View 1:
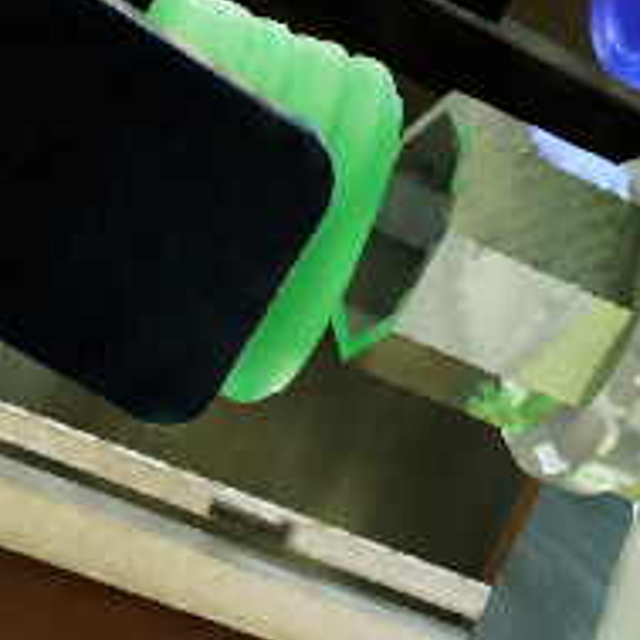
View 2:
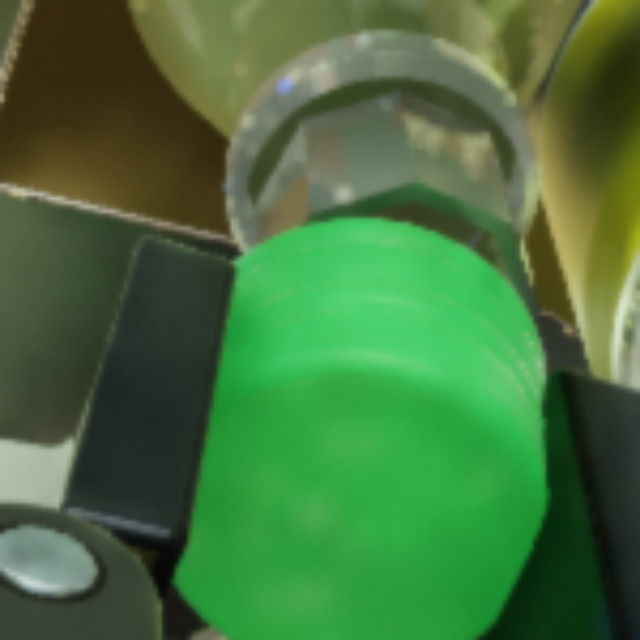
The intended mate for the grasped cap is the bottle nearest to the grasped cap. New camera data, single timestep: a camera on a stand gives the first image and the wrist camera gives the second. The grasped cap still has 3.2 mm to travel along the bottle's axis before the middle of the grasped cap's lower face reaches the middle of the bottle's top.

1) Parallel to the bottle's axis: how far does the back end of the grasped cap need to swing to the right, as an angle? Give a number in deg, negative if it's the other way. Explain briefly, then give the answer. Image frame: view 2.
Leading end at [364, 361]
10 mm back along its center line: [356, 448]
If it were straight, that would be at [372, 448]
The difference has a component of 16.3 px to the left
At about 14.95 px/mm, that's 16.3 / 14.95 = 1.1 mm
Its back end leans asin(1.1 / 10) = 6° that way, so its leading end points to the right
So: 6

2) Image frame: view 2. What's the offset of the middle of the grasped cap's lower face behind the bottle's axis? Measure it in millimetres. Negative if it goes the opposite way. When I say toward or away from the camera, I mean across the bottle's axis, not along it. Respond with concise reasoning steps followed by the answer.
View 2: leading end at [364, 361], bottle at [400, 305]
View 1: leading end at [333, 243], bottle at [398, 225]
Let g be the gap along the axis, d the offset away from view 2's camera, and s the offset to the right in view 2
s ≈ -3.1 mm
In view 2 it looks 3.5 mm out along the axis: 0.55 g + 0.83 d + 0.02 s = 3.5
In view 1 it looks 3.7 mm out along the axis: 0.95 g - 0.09 d - 0.29 s = 3.7
Solving: g = 3.2 mm, d = 2.2 mm
So: 2.2
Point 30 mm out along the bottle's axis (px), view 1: [3, 50]
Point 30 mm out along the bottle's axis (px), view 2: [440, 588]
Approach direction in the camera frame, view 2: [-0.13, -0.37, 0.92]
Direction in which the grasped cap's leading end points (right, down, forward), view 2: [-0.02, -0.37, 0.93]
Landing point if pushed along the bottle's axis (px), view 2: [361, 336]
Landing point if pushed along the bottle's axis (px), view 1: [372, 260]
